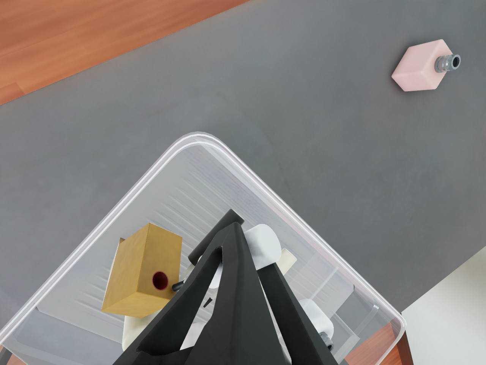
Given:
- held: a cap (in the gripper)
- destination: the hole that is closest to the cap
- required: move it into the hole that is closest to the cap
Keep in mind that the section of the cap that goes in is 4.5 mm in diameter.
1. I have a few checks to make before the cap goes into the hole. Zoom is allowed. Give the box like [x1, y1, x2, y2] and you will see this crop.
[140, 240, 240, 340]
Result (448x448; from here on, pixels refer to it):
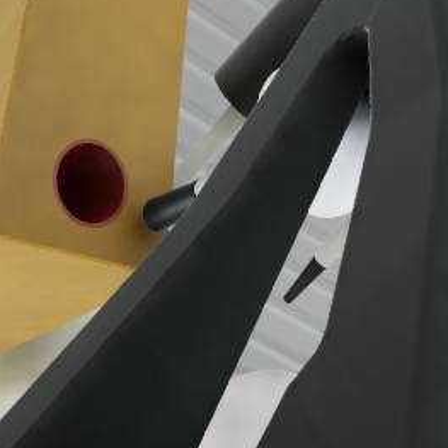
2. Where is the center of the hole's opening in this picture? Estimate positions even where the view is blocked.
[91, 182]
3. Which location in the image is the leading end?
[156, 214]
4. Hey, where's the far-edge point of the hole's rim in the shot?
[120, 168]
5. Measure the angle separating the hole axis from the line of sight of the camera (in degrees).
39°
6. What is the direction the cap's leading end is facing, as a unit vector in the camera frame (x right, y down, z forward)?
[-0.74, 0.49, 0.46]
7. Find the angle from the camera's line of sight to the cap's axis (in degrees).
39°
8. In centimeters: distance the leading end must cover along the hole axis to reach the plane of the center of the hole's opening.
0.2 cm
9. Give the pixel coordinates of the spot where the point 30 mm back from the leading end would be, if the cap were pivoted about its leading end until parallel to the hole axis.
[313, 136]
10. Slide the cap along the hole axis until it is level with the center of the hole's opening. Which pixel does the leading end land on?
[147, 219]
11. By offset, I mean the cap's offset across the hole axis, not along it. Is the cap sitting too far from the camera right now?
Yes
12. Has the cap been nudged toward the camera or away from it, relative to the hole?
Away from it
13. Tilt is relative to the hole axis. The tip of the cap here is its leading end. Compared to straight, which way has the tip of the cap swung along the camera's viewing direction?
Away from the camera
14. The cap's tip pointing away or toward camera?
away
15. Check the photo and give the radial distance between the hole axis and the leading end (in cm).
1.0 cm
